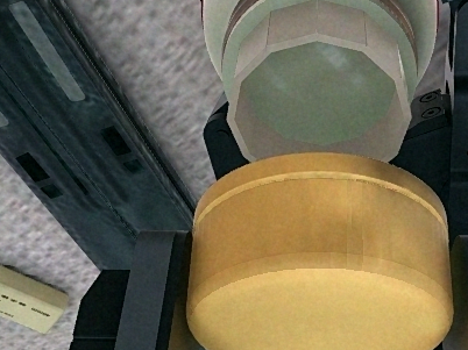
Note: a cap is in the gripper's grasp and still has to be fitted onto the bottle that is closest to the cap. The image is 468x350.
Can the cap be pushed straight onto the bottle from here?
No. Tilt the cap's rear end 15° towards the camera, pivoting on its leading end. Shift the cap 0.7 mm left and 3.3 mm towards the camera. Then slide it straight on.

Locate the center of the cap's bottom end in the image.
[321, 229]

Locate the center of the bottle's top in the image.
[319, 118]

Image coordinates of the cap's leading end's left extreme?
[195, 228]

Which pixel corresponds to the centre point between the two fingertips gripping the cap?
[323, 294]

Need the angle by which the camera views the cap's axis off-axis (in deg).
57

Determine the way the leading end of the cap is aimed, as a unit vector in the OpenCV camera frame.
[-0.02, -0.84, 0.53]

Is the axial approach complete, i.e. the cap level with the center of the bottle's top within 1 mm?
no

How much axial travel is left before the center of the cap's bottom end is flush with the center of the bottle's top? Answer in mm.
27.2 mm

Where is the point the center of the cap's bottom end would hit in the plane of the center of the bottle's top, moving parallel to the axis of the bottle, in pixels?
[322, 133]
